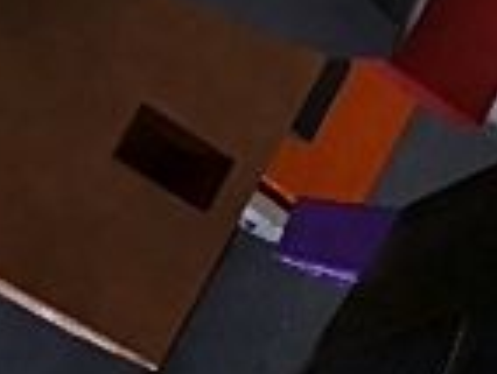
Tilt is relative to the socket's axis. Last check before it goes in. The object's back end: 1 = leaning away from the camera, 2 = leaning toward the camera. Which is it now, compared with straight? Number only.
2
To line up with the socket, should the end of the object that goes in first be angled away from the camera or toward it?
toward
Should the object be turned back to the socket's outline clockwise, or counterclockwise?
clockwise
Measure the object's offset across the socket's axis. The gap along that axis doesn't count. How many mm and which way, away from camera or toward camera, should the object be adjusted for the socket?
4.2 mm toward the camera.
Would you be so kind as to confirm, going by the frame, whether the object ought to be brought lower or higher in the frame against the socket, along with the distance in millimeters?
Higher, 5.2 mm
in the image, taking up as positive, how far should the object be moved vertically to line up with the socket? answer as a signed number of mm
+5.2 mm
